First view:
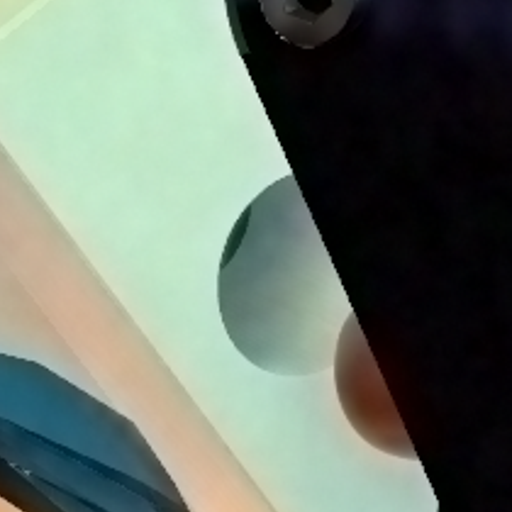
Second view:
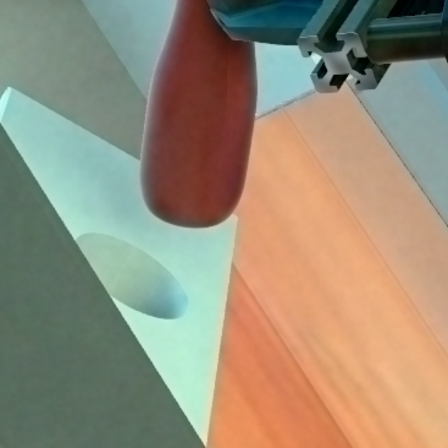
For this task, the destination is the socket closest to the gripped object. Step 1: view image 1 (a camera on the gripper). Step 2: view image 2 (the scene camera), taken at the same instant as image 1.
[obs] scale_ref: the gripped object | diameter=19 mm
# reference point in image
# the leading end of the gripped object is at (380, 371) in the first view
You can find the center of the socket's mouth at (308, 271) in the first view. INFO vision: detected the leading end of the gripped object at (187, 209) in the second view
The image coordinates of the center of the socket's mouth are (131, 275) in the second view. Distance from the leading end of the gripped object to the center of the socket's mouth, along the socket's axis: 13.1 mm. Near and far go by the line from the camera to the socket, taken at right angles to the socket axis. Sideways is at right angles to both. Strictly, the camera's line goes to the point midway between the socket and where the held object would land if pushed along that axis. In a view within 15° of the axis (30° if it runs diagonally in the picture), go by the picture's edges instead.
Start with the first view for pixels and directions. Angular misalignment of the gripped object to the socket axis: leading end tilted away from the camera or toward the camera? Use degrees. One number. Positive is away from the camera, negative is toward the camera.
-6
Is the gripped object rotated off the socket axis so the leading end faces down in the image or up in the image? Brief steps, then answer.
Leading end at (380, 371)
10 mm back along its center line: (445, 362)
If it were straight, that would be at (428, 397)
The difference has a component of 39.3 px up in the image
At about 10.09 px/mm, that's 39.3 / 10.09 = 3.9 mm
Its rear end leans asin(3.9 / 10) = 23° that way, so its leading end points down in the image
Answer: down
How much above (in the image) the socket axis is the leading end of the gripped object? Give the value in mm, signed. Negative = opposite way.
-6.1
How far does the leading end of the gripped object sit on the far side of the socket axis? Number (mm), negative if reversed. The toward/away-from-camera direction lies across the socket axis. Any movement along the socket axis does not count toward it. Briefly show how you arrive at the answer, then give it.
The first view: leading end at (380, 371), socket at (308, 271)
The second view: leading end at (187, 209), socket at (131, 275)
Let g be the gap along the axis, d the offset away from the first view's camera, and s the offset downward in the first view
s ≈ 6.1 mm
In the first view it looks 11.8 mm out along the axis: 0.52 g + 0.86 d - 0.03 s = 11.8
In the second view it looks 15.4 mm out along the axis: 0.91 g + 0.35 d + 0.22 s = 15.4
Solving: g = 13.1 mm, d = 6.0 mm
Answer: 6.0
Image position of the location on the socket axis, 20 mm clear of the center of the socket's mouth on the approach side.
(396, 312)
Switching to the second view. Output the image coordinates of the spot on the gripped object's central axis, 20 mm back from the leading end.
(201, 109)
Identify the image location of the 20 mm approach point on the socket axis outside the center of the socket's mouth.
(188, 188)
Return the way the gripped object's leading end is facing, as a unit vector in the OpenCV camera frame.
[-0.14, 0.84, 0.53]
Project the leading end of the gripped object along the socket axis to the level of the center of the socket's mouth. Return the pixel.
(150, 265)
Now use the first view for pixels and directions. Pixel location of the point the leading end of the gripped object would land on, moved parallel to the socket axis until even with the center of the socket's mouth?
(323, 341)
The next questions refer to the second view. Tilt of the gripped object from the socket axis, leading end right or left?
right
